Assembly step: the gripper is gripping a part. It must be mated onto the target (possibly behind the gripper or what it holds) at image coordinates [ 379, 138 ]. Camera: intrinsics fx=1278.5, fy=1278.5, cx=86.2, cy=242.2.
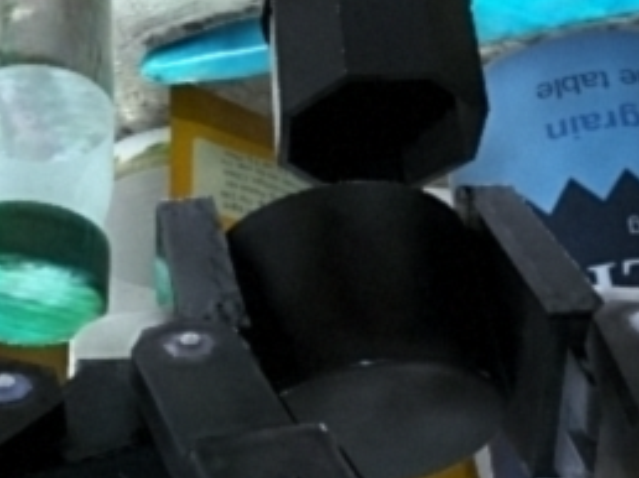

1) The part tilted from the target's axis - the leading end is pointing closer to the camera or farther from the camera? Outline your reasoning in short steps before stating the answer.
If it were straight, the part would be seen about 59° from end-on
It's seen about 55° from end-on
Its rear end leans 59 - 55 = 4° closer to the camera, so its leading end points farther from the camera
=> Farther
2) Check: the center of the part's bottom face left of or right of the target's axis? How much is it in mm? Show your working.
Leading end at [332, 263], target at [379, 138]
Gap along the axis ≈ 17.4 mm
Pushed straight on, it lands at [323, 155]
Its miss has a component of 57.7 px left
Scale that way ≈ 7.49 px/mm
Offset = 57.7 / 7.49 = 7.7 mm
=> 7.7 mm left
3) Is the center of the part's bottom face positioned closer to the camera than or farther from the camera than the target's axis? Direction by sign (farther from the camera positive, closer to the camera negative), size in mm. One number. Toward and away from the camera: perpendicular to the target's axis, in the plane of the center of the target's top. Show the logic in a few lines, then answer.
Leading end at [332, 263], target at [379, 138]
Gap along the axis ≈ 17.4 mm
Pushed straight on, it lands at [323, 155]
Its miss has a component of 11.1 px farther from the camera
Scale that way ≈ 4.33 px/mm
Offset = 11.1 / 4.33 = 2.6 mm
=> +2.6
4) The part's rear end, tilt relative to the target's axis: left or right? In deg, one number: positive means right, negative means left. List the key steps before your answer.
Leading end at [332, 263]
20 mm back along its center line: [359, 395]
If it were straight, that would be at [345, 402]
The difference has a component of 15.2 px right
At about 8.36 px/mm, that's 15.2 / 8.36 = 1.8 mm
Its rear end leans asin(1.8 / 20) = 5° that way, so its leading end points left
=> +5
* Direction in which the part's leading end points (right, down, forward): [-0.04, -0.79, 0.61]
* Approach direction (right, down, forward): [0.03, -0.84, 0.54]
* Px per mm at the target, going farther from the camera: 4.4
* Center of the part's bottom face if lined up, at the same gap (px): [392, 247]
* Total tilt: 7°
